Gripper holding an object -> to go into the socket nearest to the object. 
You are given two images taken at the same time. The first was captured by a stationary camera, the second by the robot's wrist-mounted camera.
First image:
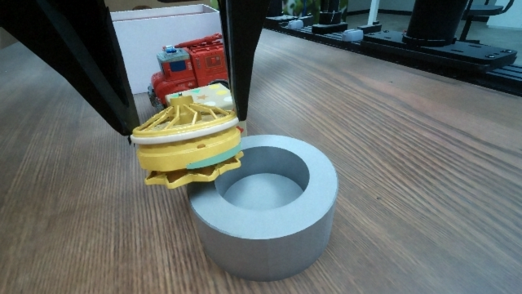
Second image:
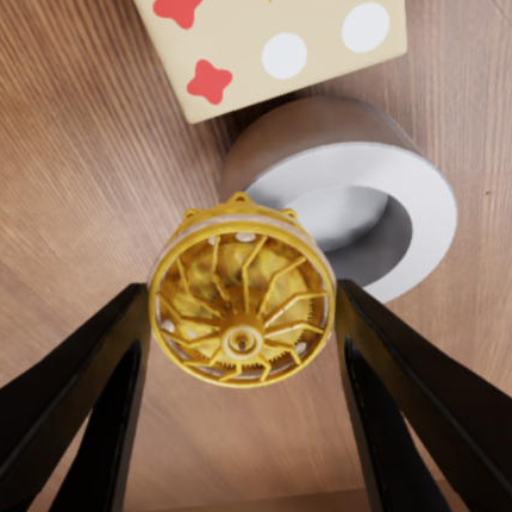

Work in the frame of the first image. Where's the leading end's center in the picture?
x=196, y=167

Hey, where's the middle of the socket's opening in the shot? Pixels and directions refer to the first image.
x=261, y=173

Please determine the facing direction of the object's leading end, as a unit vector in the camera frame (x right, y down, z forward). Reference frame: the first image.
[0.14, 0.95, 0.28]

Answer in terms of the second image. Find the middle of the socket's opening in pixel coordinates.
x=335, y=246

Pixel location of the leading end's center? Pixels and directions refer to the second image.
x=240, y=266

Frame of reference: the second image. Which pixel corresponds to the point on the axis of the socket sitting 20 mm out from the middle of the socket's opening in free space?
x=351, y=293

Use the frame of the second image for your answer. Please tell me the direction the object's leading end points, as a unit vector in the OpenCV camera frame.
[0.01, -0.28, 0.96]

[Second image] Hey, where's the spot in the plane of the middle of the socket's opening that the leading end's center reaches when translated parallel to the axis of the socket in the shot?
x=239, y=244

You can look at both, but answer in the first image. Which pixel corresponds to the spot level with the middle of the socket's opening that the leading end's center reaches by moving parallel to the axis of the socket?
x=200, y=181

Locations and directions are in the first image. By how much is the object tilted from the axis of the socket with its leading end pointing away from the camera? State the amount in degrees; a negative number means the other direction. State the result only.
-19

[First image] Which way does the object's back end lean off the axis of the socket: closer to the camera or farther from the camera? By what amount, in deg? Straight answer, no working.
Farther, 19°

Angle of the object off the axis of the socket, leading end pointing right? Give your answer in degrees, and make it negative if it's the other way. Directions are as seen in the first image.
1

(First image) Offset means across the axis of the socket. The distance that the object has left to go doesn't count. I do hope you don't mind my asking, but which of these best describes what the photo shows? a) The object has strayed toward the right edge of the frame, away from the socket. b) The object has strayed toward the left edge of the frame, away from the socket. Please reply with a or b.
b

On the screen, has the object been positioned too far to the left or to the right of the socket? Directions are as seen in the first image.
It has been positioned too far to the left.
